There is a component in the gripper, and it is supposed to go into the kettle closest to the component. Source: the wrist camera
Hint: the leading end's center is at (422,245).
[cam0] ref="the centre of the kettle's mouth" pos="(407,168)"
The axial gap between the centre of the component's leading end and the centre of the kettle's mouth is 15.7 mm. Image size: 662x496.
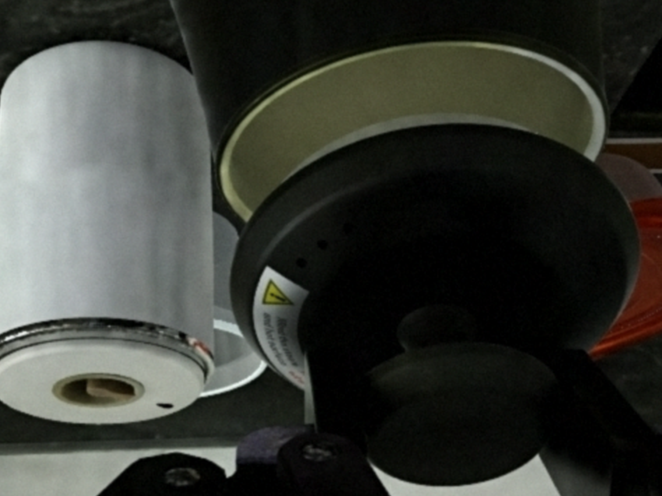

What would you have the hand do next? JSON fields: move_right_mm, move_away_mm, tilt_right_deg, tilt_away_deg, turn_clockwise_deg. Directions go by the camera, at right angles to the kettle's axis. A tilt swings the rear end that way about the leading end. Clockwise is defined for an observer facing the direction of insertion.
{"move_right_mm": -0.5, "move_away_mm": -5.6, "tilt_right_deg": -1, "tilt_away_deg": 16, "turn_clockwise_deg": 0}

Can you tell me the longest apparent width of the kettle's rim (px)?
370 px

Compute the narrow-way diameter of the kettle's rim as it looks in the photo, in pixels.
198 px

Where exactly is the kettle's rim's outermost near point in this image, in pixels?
(390,52)

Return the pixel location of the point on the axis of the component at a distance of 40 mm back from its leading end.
(449,405)

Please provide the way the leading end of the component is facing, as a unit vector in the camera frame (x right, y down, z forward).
[0.01, -0.72, 0.70]

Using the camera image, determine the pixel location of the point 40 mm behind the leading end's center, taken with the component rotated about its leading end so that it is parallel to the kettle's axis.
(450,432)

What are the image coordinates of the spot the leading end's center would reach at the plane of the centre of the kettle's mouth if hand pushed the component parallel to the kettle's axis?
(412,181)
